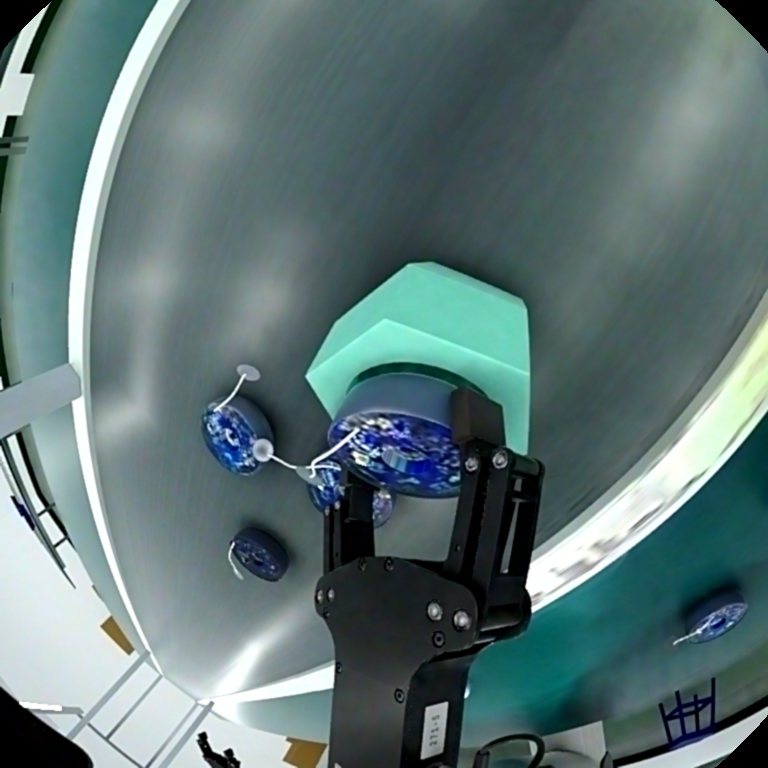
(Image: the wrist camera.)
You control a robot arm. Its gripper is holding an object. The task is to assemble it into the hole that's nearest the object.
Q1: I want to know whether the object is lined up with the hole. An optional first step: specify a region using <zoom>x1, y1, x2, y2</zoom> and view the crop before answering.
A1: <zoom>280, 260, 550, 530</zoom>
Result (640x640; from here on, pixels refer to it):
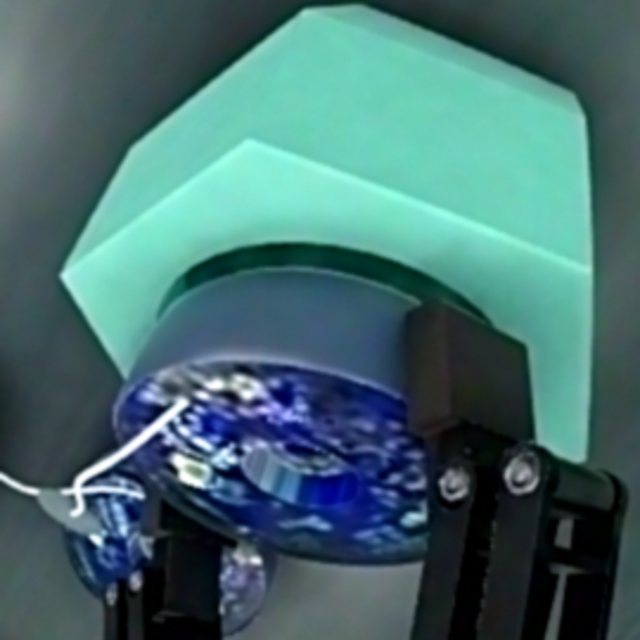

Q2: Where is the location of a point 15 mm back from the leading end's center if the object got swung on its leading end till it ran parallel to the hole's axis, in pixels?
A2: (307, 455)

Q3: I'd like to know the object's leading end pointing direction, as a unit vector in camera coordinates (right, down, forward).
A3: [0.27, -0.73, 0.63]

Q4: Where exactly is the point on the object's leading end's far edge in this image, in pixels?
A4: (305, 464)

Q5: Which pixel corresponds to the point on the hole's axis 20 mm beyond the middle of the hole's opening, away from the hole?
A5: (307, 471)

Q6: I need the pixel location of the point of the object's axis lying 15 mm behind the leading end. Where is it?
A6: (307, 454)

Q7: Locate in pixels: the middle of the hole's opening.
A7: (332, 375)

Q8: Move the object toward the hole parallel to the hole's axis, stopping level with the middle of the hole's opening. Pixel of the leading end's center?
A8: (328, 374)

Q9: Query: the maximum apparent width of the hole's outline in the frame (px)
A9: 370

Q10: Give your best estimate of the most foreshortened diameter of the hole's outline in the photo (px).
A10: 217

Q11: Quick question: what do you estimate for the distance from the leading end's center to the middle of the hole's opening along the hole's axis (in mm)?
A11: 2.0

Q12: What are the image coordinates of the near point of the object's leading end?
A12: (354, 269)

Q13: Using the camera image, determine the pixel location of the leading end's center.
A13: (326, 383)

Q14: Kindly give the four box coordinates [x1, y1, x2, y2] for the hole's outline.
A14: [156, 241, 519, 471]
